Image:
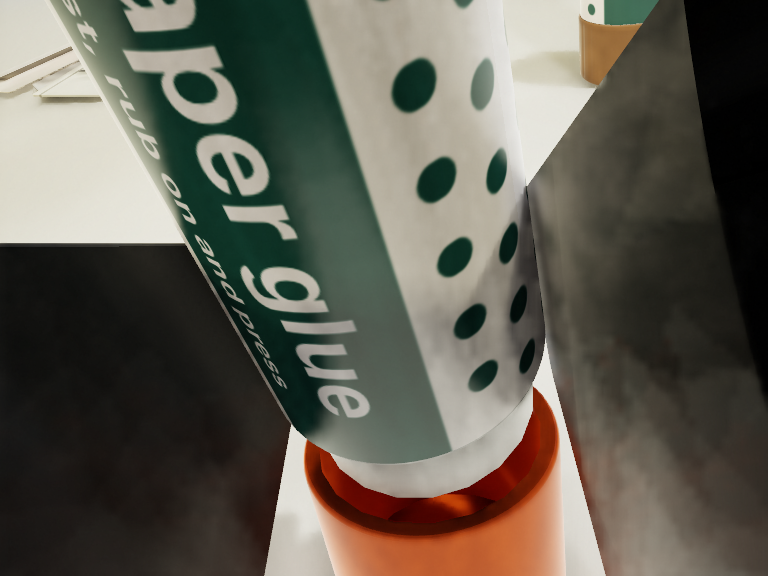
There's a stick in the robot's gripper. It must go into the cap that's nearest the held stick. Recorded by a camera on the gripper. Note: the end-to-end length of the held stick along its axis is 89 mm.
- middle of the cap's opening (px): [428, 435]
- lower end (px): [424, 398]
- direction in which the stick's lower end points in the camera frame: [0.22, 0.65, 0.72]
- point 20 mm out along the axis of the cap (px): [402, 287]
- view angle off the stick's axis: 35°
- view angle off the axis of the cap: 47°
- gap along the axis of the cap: 5.3 mm
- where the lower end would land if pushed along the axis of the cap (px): [430, 434]
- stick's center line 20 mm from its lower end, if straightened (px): [397, 240]
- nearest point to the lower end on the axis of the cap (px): [422, 399]
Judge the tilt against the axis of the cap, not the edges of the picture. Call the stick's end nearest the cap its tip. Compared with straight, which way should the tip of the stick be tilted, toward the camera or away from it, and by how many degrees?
Toward the camera, 14°
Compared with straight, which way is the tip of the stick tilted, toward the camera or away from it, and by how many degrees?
Away from the camera, 14°
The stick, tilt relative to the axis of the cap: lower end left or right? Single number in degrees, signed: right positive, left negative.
5
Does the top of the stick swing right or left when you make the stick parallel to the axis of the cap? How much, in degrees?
5° right
